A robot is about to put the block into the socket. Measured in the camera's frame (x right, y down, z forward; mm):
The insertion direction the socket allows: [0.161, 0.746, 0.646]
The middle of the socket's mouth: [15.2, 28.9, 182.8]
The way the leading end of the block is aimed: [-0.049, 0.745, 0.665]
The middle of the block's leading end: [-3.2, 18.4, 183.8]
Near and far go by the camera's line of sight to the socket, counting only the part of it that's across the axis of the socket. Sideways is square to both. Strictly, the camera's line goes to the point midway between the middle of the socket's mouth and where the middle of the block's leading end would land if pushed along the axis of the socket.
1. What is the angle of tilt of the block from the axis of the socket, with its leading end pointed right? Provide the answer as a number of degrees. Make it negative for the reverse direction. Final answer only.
-11.9
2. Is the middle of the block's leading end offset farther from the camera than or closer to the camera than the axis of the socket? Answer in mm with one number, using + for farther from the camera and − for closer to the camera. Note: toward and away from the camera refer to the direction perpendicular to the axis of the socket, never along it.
10
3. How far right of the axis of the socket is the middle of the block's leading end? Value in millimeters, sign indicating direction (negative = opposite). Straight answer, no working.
-16
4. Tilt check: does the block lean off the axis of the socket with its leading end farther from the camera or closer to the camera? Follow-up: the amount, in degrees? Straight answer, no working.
farther, 2.5 degrees
